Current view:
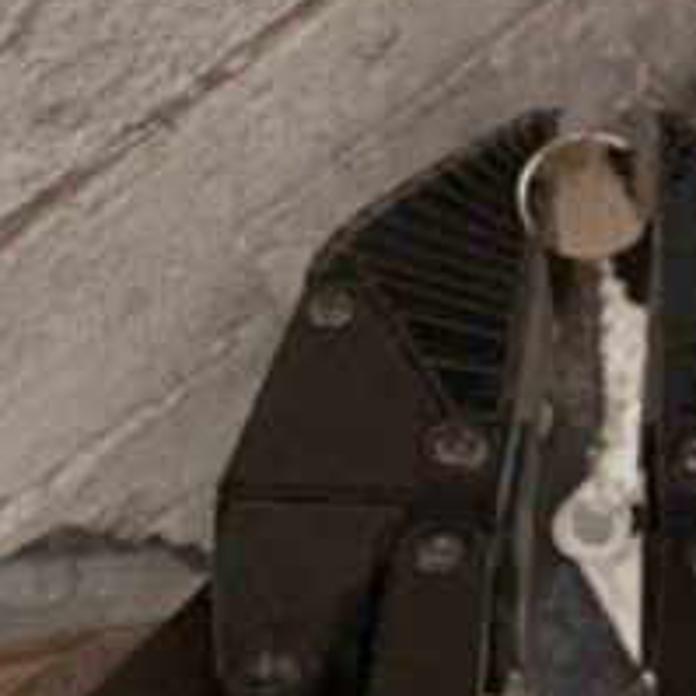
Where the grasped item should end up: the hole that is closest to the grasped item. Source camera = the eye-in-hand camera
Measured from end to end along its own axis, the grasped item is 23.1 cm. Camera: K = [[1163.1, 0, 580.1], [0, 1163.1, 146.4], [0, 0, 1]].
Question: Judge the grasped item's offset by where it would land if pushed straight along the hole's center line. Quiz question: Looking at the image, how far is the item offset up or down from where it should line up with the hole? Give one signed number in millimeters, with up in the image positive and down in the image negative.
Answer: +8.5 mm

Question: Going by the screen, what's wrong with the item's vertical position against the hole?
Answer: It's high

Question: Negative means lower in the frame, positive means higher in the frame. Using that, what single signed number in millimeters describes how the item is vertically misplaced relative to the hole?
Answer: +8.5 mm

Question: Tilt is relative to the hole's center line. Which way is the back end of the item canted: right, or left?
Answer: It's canted left.

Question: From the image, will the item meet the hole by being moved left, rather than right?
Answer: Yes

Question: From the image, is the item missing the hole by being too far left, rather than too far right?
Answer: No

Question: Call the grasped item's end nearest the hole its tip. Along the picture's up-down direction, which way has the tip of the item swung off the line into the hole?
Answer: Downward

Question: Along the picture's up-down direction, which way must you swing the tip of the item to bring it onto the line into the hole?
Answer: Upward

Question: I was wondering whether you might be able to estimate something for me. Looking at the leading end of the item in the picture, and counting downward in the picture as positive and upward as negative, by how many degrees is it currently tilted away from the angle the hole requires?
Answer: +3°
